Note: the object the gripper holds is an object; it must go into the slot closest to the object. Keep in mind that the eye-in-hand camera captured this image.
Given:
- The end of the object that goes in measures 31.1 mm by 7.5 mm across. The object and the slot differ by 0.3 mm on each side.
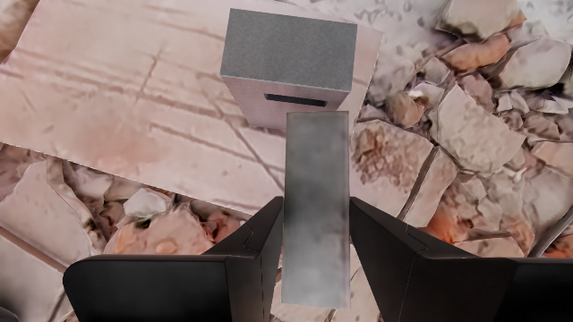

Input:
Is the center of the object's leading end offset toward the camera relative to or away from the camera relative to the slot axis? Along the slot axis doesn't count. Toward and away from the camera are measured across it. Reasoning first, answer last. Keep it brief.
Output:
Leading end at [317, 112], slot at [295, 100]
Gap along the axis ≈ 3.9 mm
Pushed straight in, it lands at [318, 104]
Its miss has a component of 2.1 px away from the camera
Scale that way ≈ 0.76 px/mm
Offset = 2.1 / 0.76 = 2.8 mm
Answer: away
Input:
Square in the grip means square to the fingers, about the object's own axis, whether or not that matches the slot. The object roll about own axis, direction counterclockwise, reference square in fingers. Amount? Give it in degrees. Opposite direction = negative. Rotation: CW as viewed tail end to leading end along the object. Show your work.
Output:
Across its leading end, its midline runs from [287, 113] to [348, 110]
Square in the fingers, that would run from [287, 112] to [347, 112]
So it's rolled about 10° counterclockwise
Answer: 10
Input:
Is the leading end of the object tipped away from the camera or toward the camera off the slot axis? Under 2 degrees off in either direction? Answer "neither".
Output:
toward
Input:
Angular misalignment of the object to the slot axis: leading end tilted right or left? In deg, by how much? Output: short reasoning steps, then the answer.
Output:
Leading end at [317, 112]
50 mm back along its center line: [316, 210]
If it were straight, that would be at [306, 211]
The difference has a component of 11.1 px right
At about 2.02 px/mm, that's 11.1 / 2.02 = 5.5 mm
Its tail end leans asin(5.5 / 50) = 6° that way, so its leading end points left
Answer: 6 degrees left
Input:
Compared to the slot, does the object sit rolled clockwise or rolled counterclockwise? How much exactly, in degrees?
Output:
11 degrees counterclockwise
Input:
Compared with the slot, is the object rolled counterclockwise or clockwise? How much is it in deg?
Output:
11 degrees counterclockwise
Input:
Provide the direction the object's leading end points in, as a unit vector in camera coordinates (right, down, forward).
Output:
[0.01, -1.00, 0.00]
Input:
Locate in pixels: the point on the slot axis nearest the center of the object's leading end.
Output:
[294, 107]
